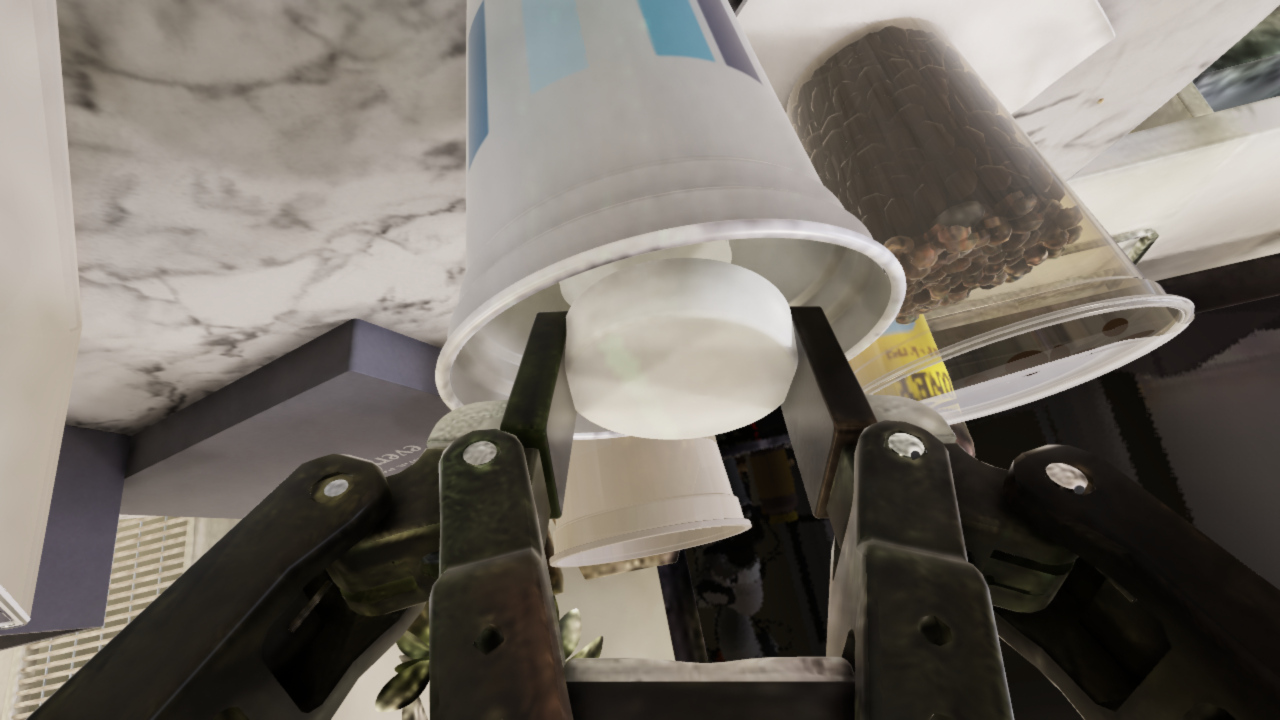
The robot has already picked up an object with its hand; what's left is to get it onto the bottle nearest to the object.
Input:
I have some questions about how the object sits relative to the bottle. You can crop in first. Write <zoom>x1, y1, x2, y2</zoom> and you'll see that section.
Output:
<zoom>490, 70, 920, 500</zoom>
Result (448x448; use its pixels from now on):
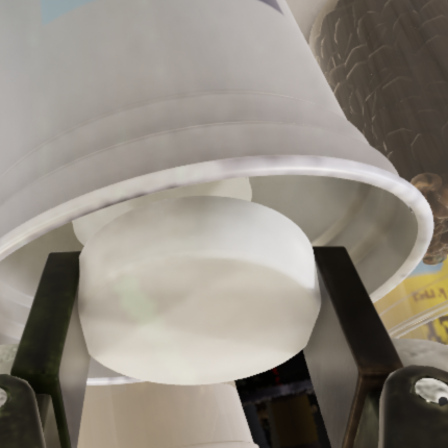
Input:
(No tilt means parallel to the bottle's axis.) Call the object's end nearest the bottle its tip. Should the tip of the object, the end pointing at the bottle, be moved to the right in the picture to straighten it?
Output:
No
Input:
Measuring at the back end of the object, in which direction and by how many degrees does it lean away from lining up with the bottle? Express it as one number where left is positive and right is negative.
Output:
+8°
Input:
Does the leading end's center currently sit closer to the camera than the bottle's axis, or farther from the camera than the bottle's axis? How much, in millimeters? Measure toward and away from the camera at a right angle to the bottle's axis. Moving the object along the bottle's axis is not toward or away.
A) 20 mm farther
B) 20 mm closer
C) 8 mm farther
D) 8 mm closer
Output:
D
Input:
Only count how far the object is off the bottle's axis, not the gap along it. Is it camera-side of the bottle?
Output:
Yes.
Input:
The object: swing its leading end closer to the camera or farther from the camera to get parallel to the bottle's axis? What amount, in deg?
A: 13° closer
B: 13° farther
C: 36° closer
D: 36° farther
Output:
A
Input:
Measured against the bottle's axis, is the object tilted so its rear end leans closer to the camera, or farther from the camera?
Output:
Closer
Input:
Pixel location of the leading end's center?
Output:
(194,276)
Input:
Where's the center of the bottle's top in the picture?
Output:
(163,216)
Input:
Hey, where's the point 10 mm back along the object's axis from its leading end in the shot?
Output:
(197,318)
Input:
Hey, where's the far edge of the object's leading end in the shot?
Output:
(203,336)
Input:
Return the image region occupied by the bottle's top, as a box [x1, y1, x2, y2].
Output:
[74, 160, 252, 259]
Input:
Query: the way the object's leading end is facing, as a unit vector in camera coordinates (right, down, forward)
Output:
[-0.02, -0.83, 0.56]
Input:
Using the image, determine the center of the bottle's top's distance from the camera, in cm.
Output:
13.9 cm
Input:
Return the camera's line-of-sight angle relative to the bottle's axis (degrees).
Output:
60°
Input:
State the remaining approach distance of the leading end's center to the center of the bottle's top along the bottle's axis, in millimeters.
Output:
20 mm
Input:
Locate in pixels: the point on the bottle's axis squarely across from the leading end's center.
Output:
(180,295)
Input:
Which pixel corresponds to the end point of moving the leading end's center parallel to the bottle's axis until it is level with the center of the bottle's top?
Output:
(175,193)
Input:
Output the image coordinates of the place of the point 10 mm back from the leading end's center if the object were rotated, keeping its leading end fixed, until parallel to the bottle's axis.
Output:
(205,322)
